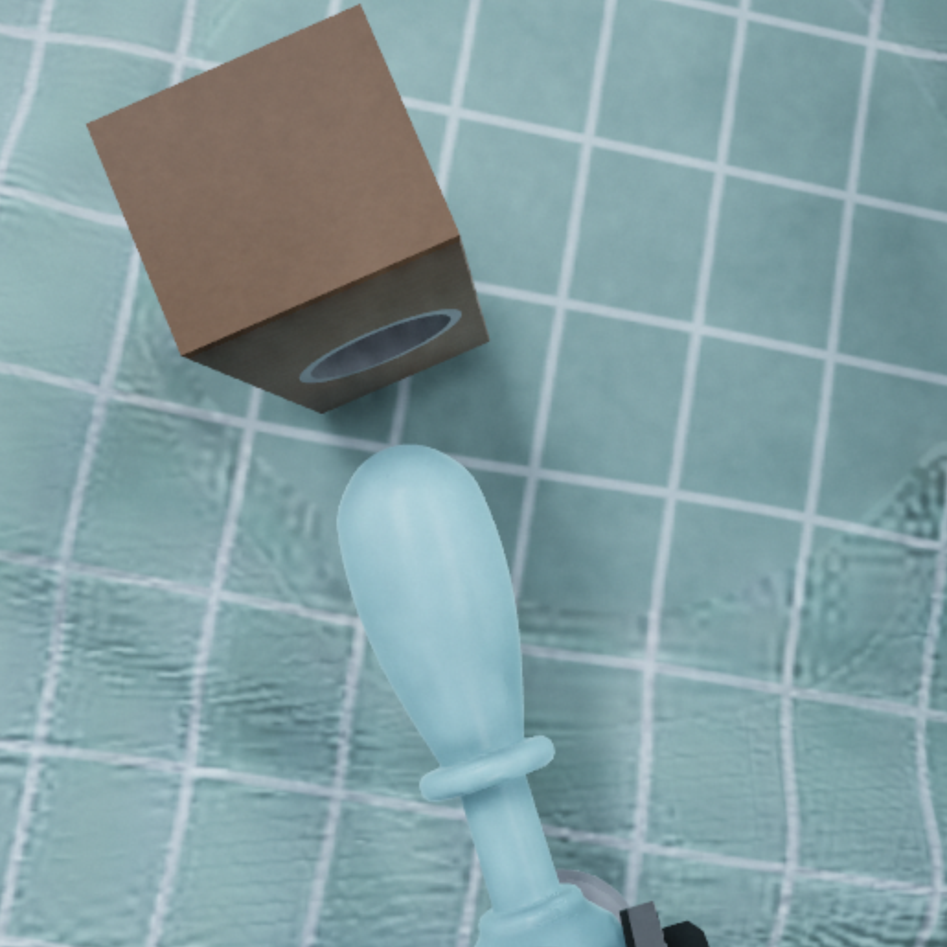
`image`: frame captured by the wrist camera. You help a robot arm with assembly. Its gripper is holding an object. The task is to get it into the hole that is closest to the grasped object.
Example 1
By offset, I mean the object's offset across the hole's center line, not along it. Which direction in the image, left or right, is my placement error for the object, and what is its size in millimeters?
Left, 6.6 mm
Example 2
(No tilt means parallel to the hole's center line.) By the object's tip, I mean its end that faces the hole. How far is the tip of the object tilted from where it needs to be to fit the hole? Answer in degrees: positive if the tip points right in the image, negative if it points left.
+6°
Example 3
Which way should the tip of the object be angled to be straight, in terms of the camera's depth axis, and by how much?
Toward the camera, 9°
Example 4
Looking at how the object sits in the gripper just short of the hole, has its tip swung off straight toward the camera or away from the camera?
Its tip has swung 9° away from the camera.
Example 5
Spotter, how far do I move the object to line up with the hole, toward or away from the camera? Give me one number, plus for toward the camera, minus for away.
-9.6 mm
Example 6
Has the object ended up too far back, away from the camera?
No
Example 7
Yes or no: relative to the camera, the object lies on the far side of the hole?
No
